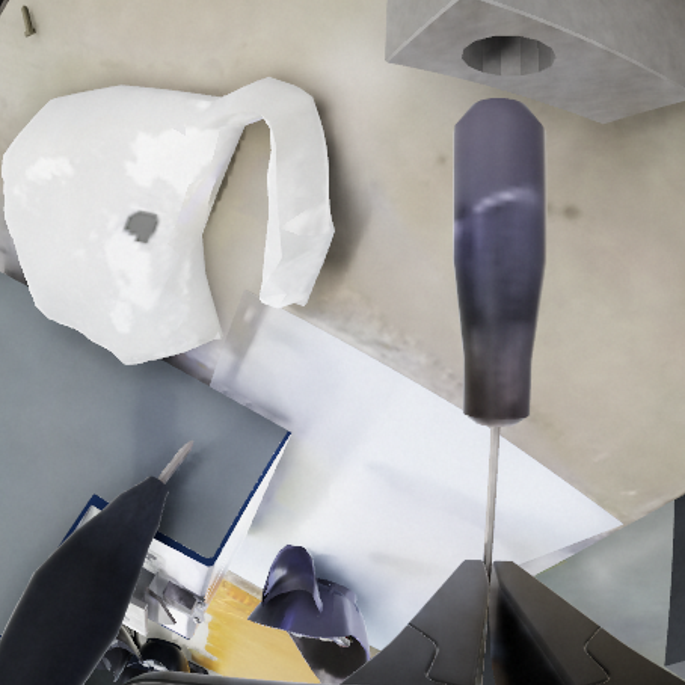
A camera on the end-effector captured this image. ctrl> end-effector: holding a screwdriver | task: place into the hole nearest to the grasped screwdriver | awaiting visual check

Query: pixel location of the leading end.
(499, 107)

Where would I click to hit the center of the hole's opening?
(508, 56)

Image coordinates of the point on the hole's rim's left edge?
(461, 57)

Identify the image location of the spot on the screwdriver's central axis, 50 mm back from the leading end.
(496, 380)

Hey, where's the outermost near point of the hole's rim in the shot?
(508, 35)

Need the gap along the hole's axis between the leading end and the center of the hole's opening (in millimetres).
11.1 mm

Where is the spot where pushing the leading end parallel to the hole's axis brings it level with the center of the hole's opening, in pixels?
(499, 56)

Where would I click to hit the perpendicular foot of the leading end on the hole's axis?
(509, 108)

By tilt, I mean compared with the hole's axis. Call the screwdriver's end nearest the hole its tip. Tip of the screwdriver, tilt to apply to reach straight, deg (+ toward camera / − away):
-2°

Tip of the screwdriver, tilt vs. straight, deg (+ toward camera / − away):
2°

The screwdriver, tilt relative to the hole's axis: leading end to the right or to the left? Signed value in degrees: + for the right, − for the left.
0

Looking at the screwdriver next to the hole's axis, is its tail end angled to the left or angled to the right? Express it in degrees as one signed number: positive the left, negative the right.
0

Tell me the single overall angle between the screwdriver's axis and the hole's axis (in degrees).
2°
